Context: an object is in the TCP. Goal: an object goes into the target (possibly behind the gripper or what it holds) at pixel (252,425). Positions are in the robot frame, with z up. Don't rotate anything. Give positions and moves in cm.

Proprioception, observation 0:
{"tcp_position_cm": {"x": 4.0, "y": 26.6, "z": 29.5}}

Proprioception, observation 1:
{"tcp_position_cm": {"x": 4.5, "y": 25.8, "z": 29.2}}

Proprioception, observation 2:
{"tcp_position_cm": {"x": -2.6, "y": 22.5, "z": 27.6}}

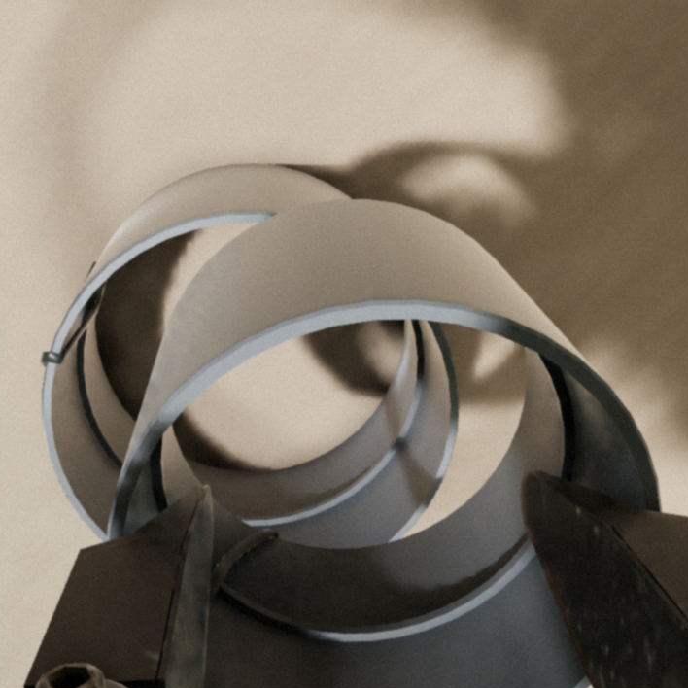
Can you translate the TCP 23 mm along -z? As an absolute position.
{"x": -2.6, "y": 22.5, "z": 25.3}
